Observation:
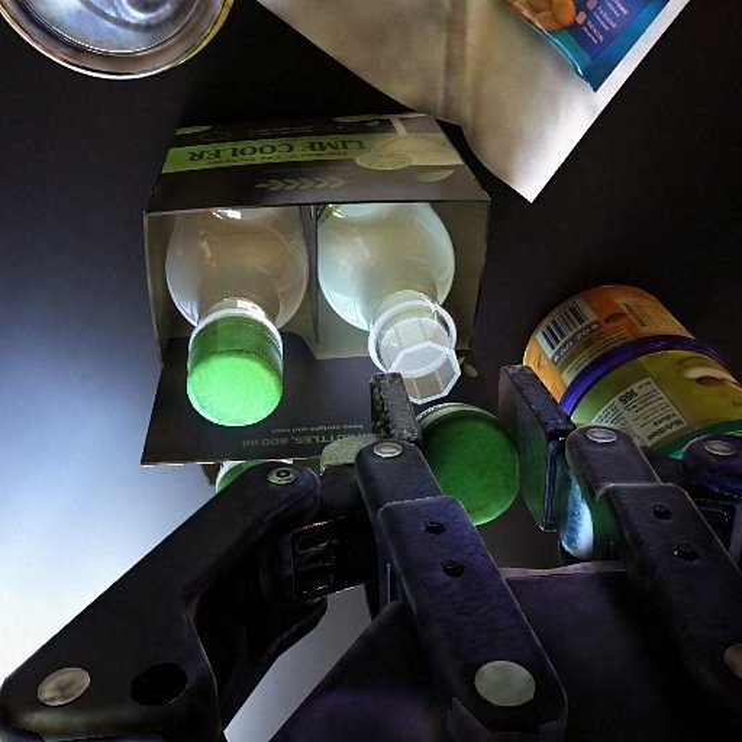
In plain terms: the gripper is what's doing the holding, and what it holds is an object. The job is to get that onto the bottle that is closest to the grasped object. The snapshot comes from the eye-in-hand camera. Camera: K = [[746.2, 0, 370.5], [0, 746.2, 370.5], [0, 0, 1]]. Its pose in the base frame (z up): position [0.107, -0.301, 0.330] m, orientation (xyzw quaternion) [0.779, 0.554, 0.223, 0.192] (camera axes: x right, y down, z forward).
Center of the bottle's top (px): [424, 373]
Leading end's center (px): [452, 457]
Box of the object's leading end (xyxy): [398, 402, 506, 512]
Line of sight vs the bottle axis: 36°
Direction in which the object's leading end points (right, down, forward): [-0.07, -0.02, 1.00]
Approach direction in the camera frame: [-0.13, -0.55, 0.83]
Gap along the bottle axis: 36 mm
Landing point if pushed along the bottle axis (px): [422, 372]
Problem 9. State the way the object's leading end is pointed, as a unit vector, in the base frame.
[0.52, -0.11, -0.85]
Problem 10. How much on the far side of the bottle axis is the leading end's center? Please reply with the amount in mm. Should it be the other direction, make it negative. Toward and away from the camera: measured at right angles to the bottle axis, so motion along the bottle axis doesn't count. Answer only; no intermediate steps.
0
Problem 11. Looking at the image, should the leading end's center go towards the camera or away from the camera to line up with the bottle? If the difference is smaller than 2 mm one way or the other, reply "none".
none
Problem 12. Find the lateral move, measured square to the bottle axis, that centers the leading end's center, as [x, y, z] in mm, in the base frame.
[0.4, 0.3, 0.0]
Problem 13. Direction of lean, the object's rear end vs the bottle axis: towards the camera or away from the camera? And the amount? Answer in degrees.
Towards, 32°
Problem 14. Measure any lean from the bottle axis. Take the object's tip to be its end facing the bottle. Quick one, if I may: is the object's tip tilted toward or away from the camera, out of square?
Away
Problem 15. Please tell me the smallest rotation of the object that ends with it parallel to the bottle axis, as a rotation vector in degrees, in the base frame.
[6, 32, 0]
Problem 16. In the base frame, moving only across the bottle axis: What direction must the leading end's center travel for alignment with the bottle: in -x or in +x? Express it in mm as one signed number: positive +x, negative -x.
0
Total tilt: 32°
